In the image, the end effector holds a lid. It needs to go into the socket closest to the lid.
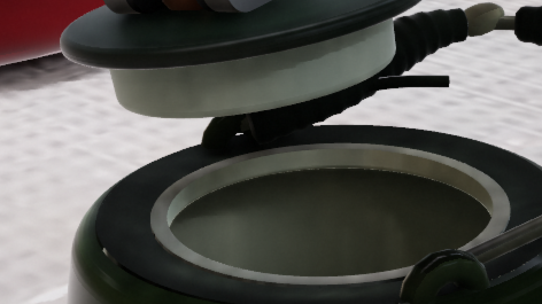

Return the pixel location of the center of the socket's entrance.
[329, 205]

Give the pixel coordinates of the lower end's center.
[257, 77]

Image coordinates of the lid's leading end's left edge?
[118, 100]

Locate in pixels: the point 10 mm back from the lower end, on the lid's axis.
[246, 19]

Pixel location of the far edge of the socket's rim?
[324, 147]

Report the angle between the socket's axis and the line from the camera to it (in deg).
67 deg

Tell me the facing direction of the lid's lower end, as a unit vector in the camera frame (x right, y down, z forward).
[0.17, 0.95, 0.25]

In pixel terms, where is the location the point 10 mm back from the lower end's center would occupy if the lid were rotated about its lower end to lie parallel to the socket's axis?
[254, 19]

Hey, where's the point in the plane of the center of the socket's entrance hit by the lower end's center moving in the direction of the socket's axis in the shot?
[262, 188]

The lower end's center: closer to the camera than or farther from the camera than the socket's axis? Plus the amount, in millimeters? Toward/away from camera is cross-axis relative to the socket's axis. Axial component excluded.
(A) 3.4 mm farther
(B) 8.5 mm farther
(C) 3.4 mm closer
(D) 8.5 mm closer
B

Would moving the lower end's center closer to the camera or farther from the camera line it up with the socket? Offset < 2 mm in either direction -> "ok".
closer

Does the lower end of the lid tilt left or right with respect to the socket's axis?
right

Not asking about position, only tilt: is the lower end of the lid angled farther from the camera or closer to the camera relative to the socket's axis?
closer

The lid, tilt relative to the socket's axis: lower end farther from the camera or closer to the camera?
closer
